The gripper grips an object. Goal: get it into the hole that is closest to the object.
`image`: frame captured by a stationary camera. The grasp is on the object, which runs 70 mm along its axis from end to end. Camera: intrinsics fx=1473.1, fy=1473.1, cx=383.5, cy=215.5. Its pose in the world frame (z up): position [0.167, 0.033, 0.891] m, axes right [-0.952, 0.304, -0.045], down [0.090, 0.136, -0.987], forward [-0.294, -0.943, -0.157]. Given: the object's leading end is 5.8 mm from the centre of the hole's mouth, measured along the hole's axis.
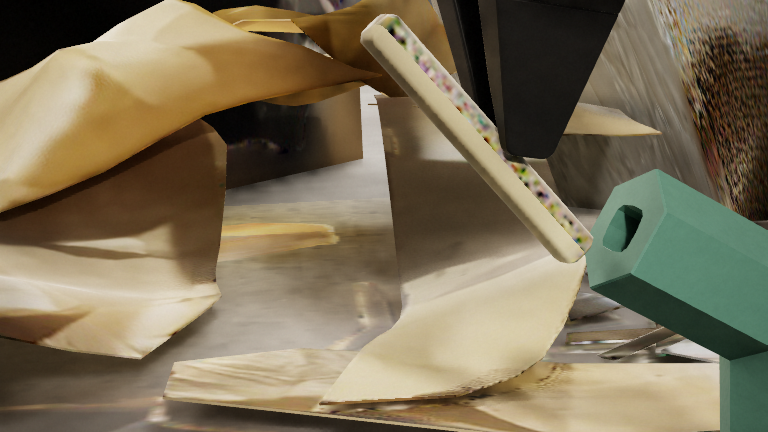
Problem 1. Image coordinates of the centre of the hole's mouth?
(622, 228)

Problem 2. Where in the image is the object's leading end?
(577, 251)

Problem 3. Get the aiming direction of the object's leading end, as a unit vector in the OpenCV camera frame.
[0.65, 0.69, 0.31]

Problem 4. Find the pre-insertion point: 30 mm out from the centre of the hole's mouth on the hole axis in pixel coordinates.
(514, 170)

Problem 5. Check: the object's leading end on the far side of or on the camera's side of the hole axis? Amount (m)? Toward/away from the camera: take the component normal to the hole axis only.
far side, 0.003 m

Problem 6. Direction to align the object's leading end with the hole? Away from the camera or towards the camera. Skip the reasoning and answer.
towards

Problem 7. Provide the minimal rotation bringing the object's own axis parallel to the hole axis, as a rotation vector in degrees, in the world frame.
[0, 19, 0]

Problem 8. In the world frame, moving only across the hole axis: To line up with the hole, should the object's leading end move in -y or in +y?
+y

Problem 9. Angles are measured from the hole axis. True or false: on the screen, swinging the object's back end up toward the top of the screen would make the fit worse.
True

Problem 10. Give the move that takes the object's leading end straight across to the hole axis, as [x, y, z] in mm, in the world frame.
[-4.7, 3.3, 8.0]

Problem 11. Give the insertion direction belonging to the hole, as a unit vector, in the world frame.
[-0.86, 0.00, -0.51]
